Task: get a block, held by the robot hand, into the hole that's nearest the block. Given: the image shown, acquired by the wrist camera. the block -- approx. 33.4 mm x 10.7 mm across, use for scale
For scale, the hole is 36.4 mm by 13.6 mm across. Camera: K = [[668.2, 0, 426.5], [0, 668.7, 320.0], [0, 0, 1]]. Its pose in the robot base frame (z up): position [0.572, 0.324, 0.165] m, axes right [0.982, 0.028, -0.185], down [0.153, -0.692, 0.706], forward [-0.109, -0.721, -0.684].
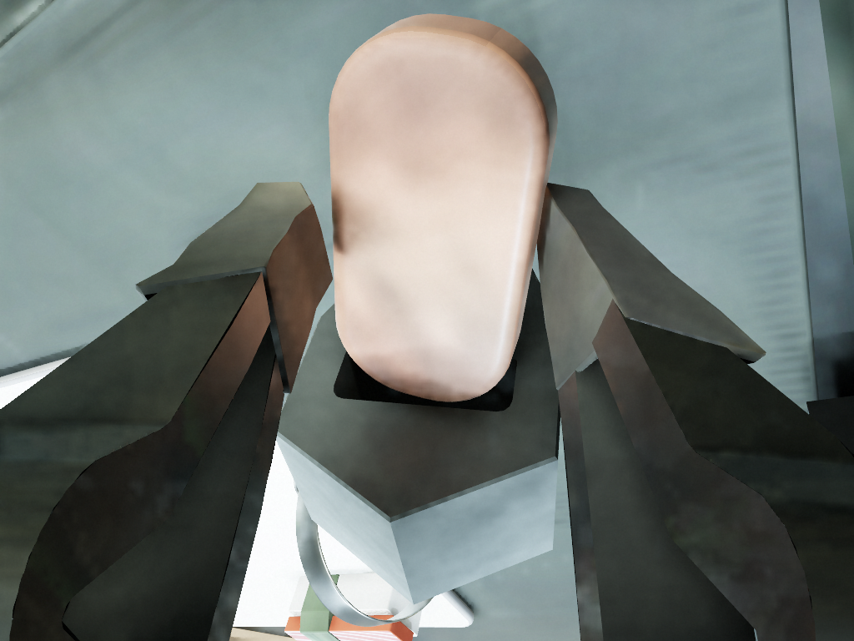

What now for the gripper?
Swing the block's back end 10 degrees left and 6 degrees to the near side, pivoting on its leading end. Roll it 7 degrees counterclockwise, as seen from its back end. Move the block 2.6 mm to the far side. Then slide it straight in.
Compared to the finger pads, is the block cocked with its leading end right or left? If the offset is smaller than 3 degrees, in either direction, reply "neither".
neither
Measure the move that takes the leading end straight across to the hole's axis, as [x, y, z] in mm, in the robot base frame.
[-0.4, 0.0, -2.7]
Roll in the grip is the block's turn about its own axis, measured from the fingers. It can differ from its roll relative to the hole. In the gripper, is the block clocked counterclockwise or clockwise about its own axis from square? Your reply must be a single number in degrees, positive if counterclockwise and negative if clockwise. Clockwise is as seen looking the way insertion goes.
-16
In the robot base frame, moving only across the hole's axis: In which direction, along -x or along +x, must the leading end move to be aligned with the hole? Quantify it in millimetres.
0.4 mm -x
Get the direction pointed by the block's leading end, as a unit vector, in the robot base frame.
[0.00, -0.99, 0.15]
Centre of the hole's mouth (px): (424, 378)
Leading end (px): (422, 383)
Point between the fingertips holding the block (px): (435, 209)
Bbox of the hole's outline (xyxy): [329, 347, 517, 412]
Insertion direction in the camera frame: [0.10, 0.71, 0.70]
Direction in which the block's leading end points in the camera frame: [-0.06, 0.79, 0.61]
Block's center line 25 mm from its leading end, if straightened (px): (406, 290)
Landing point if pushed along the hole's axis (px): (423, 388)
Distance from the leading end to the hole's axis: 2.7 mm
